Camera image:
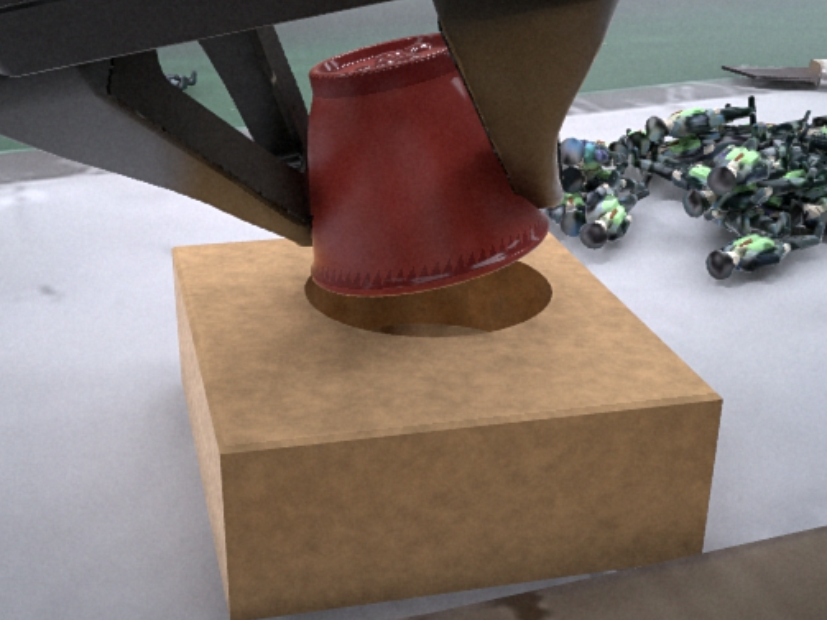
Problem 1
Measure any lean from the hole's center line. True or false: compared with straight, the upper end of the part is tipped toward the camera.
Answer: False

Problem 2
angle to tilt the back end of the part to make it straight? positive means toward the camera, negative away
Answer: +2°

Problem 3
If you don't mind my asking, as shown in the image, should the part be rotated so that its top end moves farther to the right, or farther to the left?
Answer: Its top end should move 13° farther to the right.

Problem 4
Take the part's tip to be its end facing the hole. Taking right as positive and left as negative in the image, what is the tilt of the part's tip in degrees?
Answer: 13°

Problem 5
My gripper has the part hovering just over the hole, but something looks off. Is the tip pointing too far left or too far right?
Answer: Too far right.
